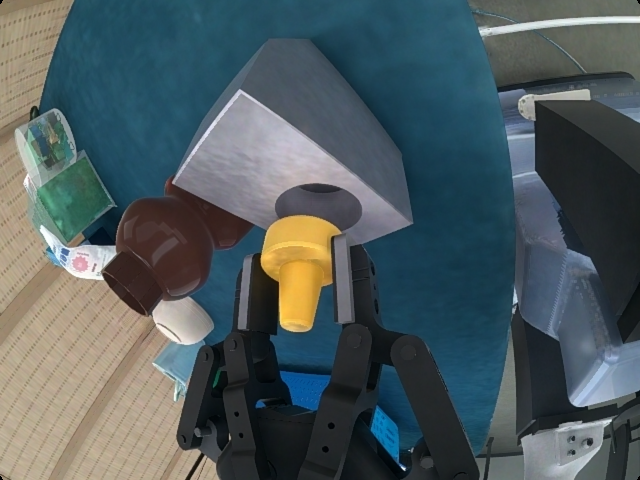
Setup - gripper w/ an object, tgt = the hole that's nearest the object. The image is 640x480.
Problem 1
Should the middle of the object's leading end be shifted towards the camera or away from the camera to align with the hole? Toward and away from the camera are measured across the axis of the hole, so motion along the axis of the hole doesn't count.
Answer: towards
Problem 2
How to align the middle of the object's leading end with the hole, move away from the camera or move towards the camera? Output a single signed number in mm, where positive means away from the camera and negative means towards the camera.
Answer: -16
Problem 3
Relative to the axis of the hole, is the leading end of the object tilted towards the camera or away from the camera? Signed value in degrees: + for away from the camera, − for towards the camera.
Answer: 8
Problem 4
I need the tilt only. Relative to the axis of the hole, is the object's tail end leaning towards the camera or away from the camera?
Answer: towards
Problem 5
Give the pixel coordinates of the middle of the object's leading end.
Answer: (305, 240)
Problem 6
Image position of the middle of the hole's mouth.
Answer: (318, 212)
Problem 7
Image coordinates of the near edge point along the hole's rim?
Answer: (321, 183)
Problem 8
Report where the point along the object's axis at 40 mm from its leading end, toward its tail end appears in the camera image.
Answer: (296, 316)
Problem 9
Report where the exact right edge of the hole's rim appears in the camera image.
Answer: (361, 215)
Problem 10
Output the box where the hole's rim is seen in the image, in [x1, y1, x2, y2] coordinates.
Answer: [275, 183, 362, 234]
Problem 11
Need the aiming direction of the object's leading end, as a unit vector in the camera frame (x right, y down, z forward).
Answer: [0.06, -0.80, 0.60]
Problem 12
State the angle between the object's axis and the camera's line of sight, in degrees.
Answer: 54°
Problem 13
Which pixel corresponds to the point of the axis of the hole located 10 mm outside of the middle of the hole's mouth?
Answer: (317, 230)
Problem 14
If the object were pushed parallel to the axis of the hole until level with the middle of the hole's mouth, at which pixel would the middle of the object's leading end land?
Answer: (306, 229)
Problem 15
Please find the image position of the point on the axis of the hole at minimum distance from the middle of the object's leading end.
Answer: (317, 223)
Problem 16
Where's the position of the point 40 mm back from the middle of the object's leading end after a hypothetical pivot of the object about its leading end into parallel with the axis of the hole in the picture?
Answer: (298, 320)
